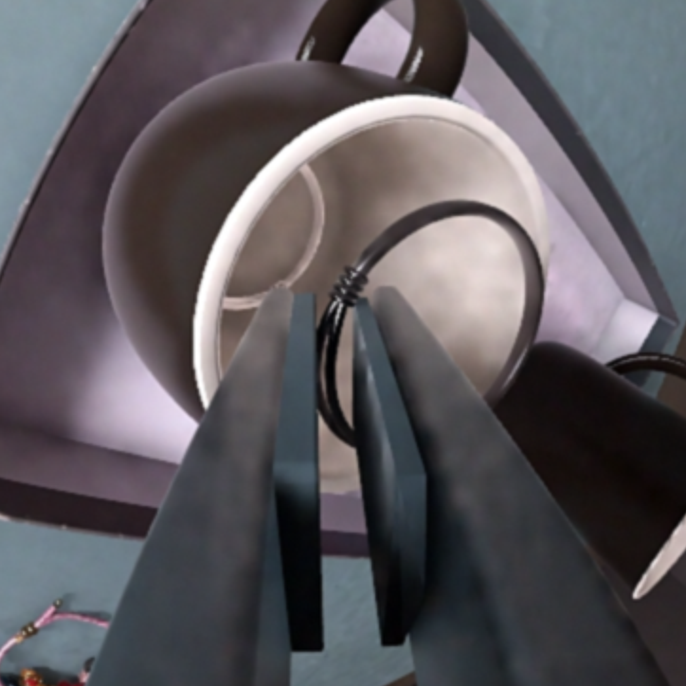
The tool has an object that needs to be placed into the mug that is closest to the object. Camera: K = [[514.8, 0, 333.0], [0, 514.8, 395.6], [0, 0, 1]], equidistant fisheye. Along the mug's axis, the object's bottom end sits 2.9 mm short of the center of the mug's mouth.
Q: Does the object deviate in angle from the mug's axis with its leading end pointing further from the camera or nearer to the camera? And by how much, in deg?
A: Further, 1°

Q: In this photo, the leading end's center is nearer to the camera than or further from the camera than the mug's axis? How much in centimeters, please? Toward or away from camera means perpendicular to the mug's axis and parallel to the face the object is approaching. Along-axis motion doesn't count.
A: Further, 0.32 cm

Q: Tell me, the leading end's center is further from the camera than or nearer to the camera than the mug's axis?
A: Further
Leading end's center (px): [432, 337]
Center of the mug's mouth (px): [411, 320]
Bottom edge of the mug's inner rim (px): [306, 479]
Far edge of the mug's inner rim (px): [500, 381]
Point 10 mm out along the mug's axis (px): [451, 346]
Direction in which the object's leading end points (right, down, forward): [-0.48, -0.49, 0.72]
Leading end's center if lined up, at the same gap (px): [422, 327]
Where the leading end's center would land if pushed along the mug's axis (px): [421, 329]
